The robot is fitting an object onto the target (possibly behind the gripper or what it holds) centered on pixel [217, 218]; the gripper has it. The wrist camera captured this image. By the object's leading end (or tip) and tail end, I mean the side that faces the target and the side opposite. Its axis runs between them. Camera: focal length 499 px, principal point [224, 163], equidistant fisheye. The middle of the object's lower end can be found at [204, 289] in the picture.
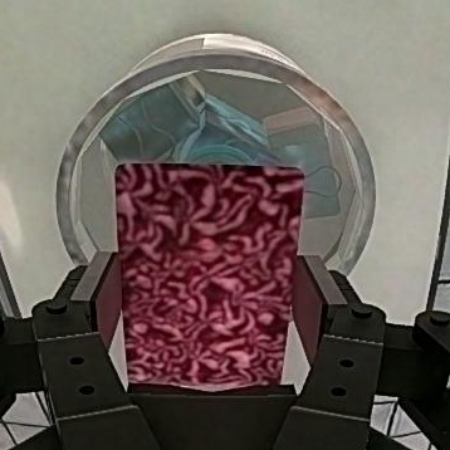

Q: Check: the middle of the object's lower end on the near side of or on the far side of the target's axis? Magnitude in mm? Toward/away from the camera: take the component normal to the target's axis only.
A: far side, 24.2 mm
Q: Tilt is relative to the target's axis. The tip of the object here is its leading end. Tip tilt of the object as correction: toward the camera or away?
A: As correction, the tip should be tilted 5° toward the camera.
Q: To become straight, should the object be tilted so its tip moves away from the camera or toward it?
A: It should be tilted so its tip moves toward the camera.
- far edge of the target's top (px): [220, 340]
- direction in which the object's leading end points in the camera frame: [-0.04, -0.30, 0.95]
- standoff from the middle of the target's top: 4.4 mm
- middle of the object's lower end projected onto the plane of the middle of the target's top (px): [204, 281]
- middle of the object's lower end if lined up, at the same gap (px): [217, 225]
